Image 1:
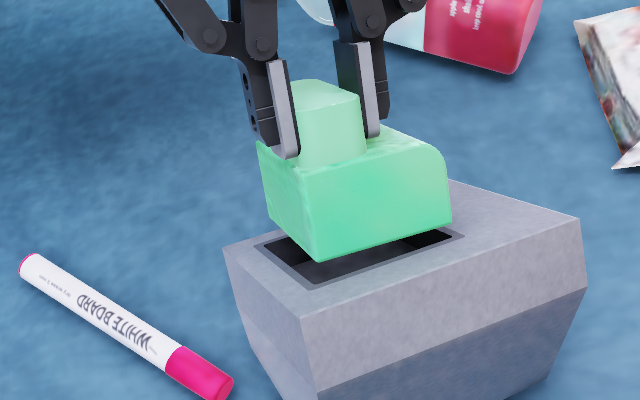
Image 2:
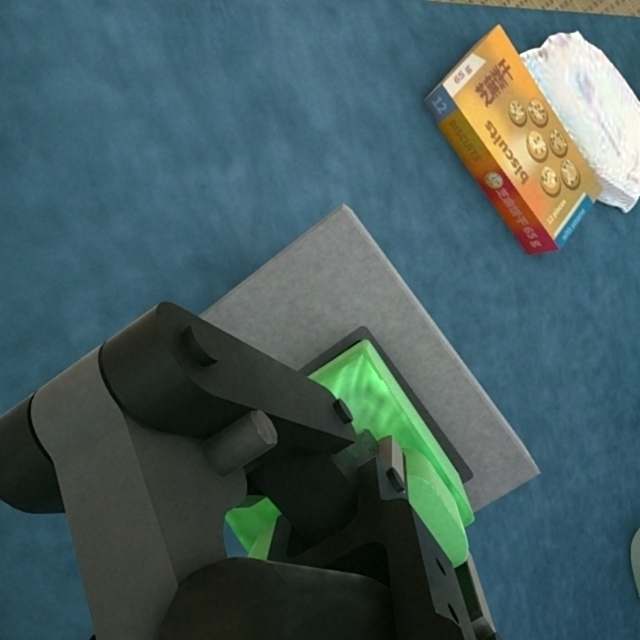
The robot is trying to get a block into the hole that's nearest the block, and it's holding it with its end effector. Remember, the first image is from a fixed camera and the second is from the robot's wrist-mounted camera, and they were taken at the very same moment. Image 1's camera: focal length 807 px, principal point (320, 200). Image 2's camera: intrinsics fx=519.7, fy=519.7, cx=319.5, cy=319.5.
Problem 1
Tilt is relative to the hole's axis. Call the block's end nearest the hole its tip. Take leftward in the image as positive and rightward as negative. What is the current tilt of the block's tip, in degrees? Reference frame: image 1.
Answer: 3°
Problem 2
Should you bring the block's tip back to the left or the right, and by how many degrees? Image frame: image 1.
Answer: The right, 3°
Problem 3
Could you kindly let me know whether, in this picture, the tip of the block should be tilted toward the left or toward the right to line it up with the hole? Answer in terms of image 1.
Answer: The tip should be tilted toward the right.
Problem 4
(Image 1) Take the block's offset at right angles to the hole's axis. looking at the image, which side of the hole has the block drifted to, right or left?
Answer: right
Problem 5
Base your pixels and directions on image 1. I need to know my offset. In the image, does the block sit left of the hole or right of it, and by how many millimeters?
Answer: Right of it, 3.3 mm
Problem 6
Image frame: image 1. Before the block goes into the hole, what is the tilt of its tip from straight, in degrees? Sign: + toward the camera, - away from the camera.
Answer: -3°
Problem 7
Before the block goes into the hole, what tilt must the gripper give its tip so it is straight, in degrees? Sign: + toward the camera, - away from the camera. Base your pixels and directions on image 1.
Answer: +3°
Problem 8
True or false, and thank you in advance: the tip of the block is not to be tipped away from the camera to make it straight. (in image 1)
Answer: True
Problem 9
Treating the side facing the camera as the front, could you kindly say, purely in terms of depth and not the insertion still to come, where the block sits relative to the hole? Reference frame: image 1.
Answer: In front of it
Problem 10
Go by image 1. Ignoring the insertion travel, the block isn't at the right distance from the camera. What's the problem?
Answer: It's too close to the camera.
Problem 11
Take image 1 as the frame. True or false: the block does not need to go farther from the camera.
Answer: False
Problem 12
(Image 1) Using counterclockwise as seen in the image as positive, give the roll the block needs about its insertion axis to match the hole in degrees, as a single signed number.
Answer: 2
